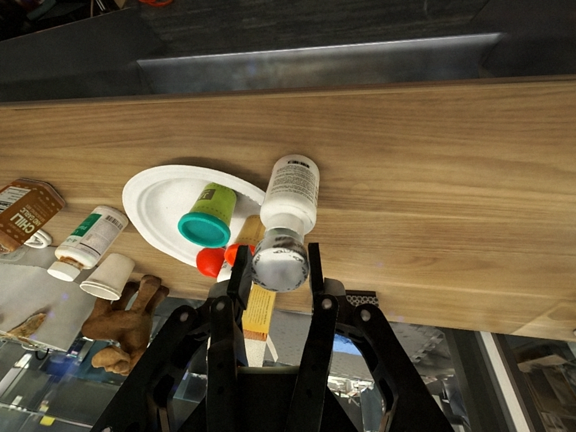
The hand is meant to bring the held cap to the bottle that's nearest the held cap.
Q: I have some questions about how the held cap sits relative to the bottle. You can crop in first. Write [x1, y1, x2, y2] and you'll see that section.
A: [210, 190, 310, 290]
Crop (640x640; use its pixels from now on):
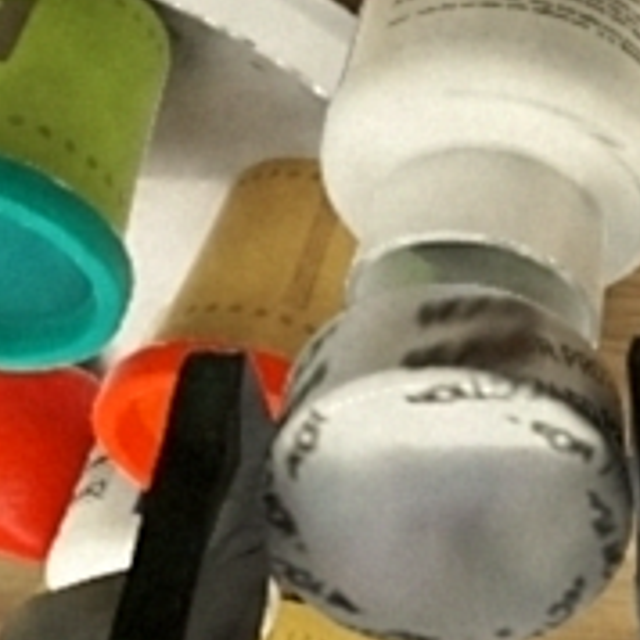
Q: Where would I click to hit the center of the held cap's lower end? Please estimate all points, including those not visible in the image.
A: (453, 415)
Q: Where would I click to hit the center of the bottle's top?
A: (471, 316)
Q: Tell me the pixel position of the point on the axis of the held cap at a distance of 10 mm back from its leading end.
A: (447, 475)
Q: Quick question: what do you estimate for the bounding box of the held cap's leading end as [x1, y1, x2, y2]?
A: [285, 276, 621, 539]
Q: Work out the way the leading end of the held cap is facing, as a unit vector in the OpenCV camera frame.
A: [0.03, -0.50, 0.87]
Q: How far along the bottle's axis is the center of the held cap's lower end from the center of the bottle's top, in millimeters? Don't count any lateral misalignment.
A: 13.4 mm
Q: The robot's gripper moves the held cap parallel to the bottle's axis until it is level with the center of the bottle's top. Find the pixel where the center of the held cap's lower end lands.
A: (471, 319)
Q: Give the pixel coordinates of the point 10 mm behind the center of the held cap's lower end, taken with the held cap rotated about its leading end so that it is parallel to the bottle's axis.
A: (438, 493)
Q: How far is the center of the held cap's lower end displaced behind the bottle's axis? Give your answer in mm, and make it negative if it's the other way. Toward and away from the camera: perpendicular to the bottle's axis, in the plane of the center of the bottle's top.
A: +0.6
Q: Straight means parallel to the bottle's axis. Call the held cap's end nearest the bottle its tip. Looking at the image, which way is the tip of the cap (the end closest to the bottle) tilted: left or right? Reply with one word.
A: left
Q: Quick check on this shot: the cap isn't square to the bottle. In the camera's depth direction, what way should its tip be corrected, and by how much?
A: Toward the camera, 19°
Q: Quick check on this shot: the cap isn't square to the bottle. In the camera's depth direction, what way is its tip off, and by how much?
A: Away from the camera, 19°
